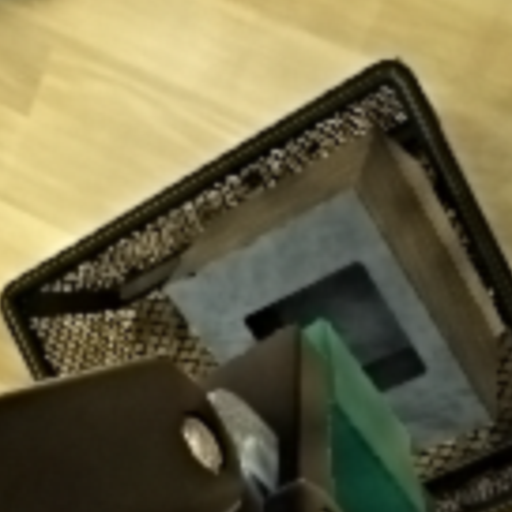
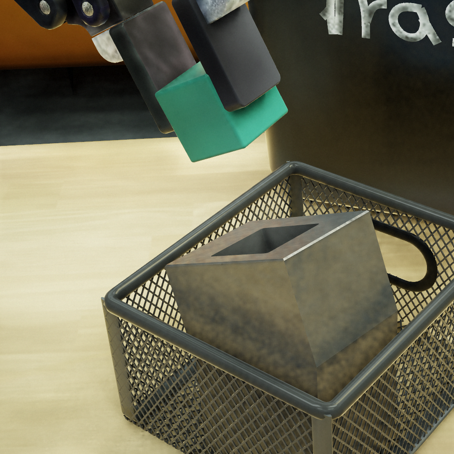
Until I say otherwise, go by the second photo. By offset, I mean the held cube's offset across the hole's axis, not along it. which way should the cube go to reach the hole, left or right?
left
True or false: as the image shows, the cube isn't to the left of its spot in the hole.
True
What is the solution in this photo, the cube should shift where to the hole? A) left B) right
A
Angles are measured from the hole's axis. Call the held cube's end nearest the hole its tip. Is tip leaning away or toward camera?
away
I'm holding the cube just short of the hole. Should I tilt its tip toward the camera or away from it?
Toward the camera.
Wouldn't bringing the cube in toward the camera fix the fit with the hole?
No
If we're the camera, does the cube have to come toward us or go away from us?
away from us
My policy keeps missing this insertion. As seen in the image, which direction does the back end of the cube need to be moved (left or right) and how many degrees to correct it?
Right, 11 degrees
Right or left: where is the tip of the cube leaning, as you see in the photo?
right
